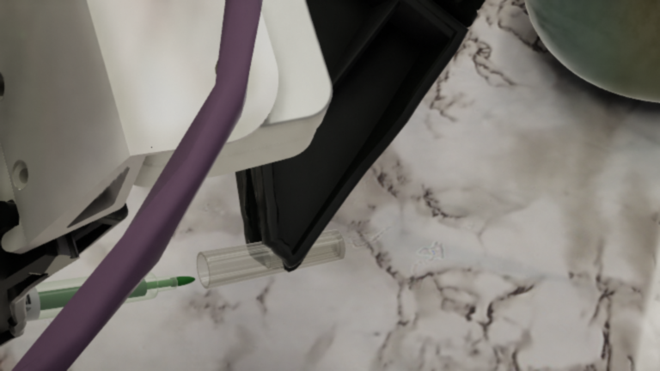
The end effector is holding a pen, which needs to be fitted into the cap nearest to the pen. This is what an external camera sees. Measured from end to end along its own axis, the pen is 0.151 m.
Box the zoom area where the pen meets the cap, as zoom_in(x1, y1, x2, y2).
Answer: zoom_in(130, 250, 230, 350)
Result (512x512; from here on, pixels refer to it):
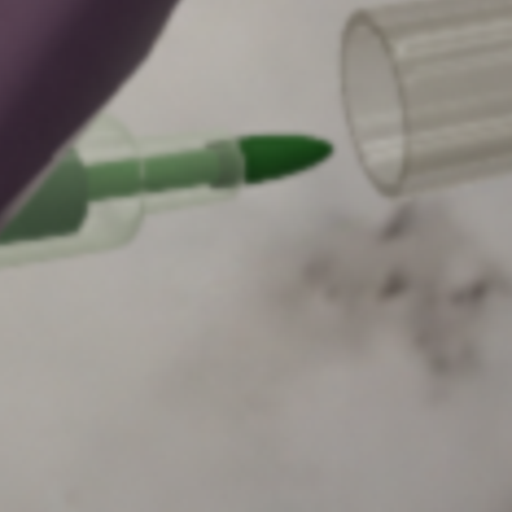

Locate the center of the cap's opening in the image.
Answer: (375, 105)

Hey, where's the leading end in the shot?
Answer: (333, 148)

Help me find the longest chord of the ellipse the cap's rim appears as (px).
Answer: 158

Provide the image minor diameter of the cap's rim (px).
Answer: 51

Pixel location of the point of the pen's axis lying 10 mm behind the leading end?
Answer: (167, 172)

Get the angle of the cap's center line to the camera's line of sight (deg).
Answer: 71

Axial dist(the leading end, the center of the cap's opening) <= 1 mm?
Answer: Yes

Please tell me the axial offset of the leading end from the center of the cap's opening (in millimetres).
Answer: 0

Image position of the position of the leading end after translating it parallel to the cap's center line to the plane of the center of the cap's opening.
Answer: (336, 147)

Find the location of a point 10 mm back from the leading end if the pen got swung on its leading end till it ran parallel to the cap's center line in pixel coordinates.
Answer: (159, 182)

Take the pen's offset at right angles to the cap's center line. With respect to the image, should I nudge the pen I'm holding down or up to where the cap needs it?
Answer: up

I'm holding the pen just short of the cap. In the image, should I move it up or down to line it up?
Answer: up

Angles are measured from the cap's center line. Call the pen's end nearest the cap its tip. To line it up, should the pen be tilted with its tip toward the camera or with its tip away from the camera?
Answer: Tilt it 8° with its tip toward the camera.

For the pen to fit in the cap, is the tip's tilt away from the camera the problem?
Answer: Yes

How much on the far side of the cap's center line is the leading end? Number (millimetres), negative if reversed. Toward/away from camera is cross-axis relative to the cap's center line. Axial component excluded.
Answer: 8

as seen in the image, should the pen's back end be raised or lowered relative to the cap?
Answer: it should be lowered.

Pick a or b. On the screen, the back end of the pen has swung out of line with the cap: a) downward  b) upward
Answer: b
